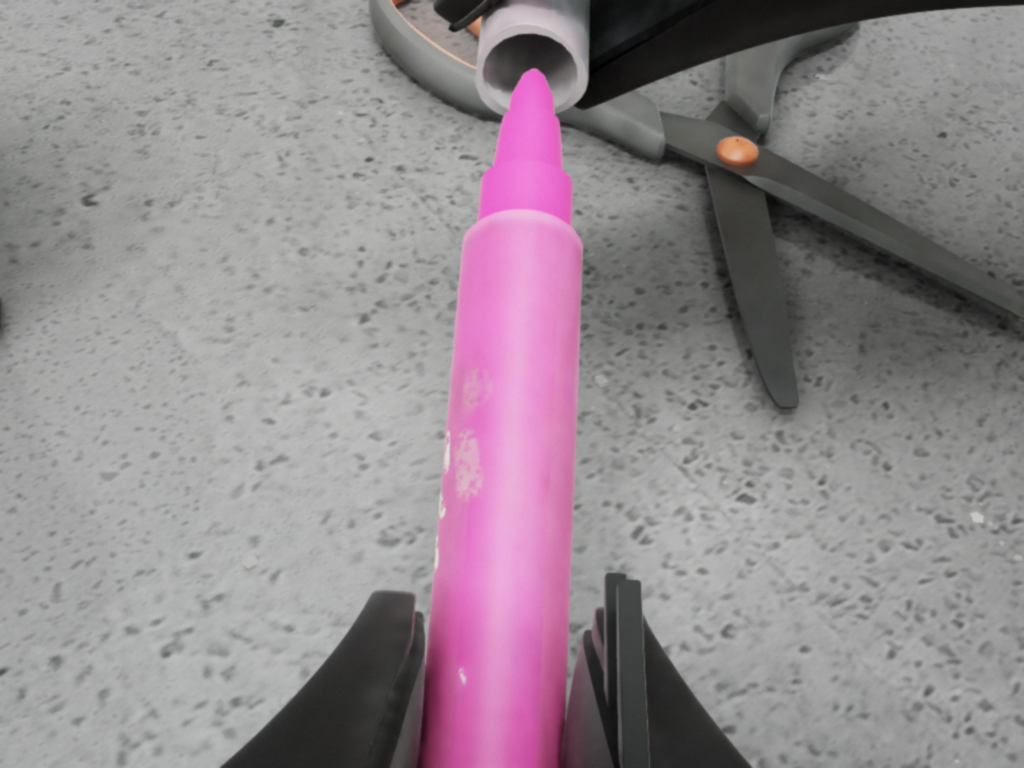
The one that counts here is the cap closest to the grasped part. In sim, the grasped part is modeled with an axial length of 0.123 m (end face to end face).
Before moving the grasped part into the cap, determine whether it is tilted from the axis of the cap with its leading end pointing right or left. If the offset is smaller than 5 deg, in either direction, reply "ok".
ok
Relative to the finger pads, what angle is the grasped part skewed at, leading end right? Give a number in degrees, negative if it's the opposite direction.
0
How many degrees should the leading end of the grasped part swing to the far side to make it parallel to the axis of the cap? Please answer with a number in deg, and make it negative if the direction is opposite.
+19
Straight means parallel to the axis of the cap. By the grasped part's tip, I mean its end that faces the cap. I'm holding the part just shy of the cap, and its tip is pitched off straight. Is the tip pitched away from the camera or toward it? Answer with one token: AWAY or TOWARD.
TOWARD
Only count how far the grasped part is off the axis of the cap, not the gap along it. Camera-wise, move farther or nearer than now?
Farther
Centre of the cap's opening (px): [530, 74]
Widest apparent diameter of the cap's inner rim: 94 px
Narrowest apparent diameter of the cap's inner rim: 81 px
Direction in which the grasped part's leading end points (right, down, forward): [0.06, -0.93, 0.37]
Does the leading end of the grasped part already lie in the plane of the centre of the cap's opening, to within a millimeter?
Yes
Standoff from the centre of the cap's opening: 0 mm
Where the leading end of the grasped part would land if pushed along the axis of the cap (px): [534, 69]
